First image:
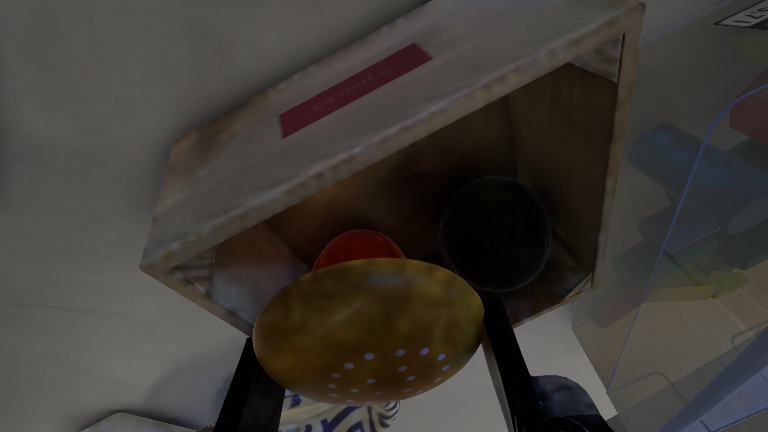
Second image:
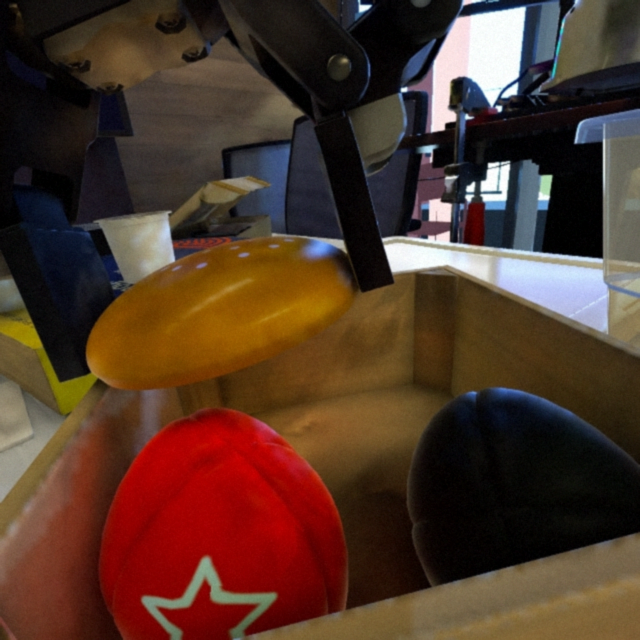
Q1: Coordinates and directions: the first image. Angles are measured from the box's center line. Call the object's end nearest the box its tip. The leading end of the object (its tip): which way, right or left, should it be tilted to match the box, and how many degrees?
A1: Left, 10°

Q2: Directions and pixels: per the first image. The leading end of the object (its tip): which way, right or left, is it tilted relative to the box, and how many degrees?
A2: Right, 10°

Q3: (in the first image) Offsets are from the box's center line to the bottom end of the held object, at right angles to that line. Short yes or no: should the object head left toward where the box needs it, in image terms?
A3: No

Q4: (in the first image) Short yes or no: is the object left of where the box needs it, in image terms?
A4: Yes

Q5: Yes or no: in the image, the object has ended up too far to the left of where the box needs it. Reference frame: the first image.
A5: Yes
